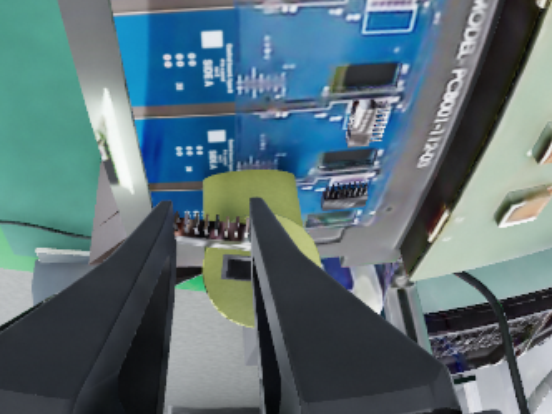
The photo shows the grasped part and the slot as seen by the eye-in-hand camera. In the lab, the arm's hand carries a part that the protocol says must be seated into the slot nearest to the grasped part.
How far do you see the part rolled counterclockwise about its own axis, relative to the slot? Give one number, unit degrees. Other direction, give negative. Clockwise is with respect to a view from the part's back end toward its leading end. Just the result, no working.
0
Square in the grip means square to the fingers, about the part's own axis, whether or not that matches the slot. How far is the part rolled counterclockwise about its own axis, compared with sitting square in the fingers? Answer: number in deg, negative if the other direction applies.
-7
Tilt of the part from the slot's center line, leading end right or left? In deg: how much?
2° right
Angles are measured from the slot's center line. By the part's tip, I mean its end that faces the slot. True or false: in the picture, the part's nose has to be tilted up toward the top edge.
True
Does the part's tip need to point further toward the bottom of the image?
No
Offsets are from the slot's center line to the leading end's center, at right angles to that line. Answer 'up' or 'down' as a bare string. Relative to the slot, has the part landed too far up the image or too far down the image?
up
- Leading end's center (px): (213, 238)
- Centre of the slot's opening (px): (262, 269)
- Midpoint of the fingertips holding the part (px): (212, 216)
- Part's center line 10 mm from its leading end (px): (211, 228)
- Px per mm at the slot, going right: 3.1
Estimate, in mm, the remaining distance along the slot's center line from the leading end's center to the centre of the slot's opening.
Unclear from nearly end-on: roughly 25 to 42 mm. A side view would help.
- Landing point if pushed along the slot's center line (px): (214, 252)
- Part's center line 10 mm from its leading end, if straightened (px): (213, 232)
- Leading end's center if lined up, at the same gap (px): (271, 259)
